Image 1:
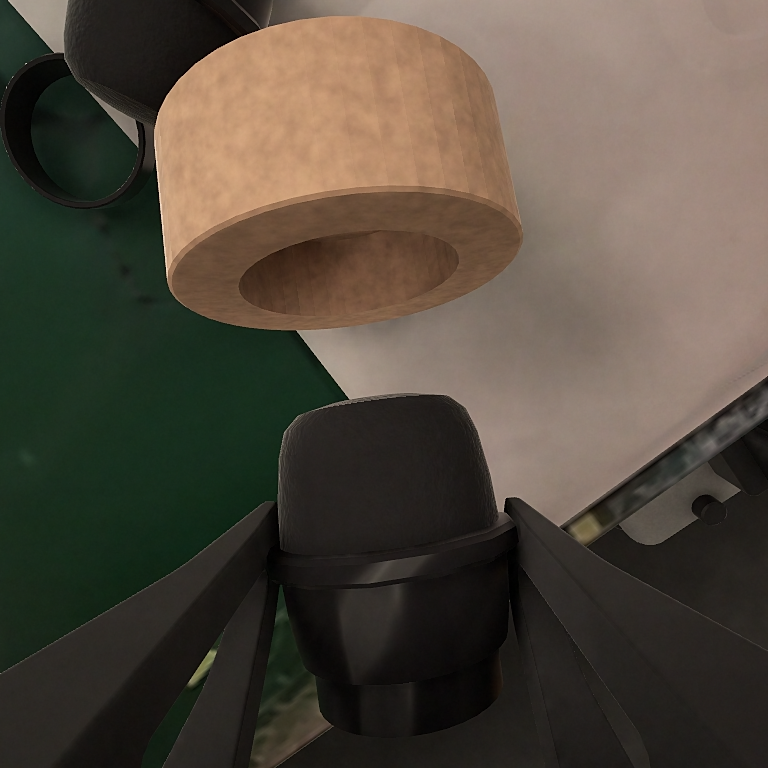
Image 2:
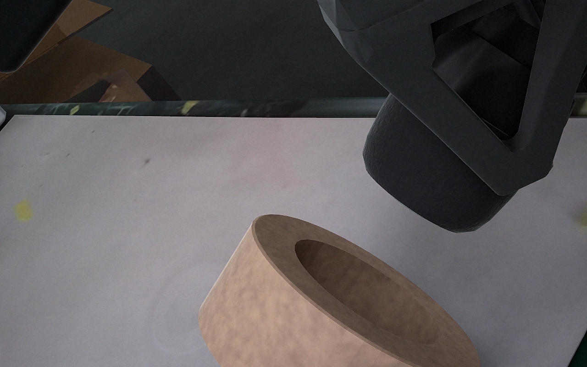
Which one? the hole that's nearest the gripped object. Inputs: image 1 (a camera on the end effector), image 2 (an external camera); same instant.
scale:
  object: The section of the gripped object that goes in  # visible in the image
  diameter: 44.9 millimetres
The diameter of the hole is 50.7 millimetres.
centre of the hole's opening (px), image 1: (350, 281)
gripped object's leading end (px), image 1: (372, 398)
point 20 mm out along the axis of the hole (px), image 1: (363, 364)
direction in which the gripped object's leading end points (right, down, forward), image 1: [-0.13, -0.98, 0.13]
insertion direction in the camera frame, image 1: [-0.15, -0.98, 0.15]
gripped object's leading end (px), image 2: (409, 204)
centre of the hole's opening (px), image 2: (368, 289)
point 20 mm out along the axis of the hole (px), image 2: (404, 234)
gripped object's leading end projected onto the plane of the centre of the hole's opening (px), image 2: (356, 283)
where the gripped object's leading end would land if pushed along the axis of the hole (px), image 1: (353, 274)
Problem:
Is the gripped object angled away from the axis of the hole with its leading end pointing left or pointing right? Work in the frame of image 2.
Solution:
left
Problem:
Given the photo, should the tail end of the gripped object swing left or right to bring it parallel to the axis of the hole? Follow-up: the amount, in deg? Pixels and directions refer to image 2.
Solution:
left, 2 degrees
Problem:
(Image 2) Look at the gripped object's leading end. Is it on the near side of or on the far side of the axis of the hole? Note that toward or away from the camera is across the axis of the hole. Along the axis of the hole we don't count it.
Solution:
near side
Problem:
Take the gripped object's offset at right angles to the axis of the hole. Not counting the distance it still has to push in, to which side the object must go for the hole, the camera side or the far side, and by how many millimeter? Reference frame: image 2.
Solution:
To the far side, 1.7 mm.
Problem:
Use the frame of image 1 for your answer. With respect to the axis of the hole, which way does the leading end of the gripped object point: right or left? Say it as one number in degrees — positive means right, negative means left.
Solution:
+1
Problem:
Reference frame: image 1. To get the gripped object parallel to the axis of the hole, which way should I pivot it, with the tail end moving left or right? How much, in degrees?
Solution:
right, 1 degree
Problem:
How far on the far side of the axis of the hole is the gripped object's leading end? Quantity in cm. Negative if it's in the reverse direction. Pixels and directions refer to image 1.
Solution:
-0.41
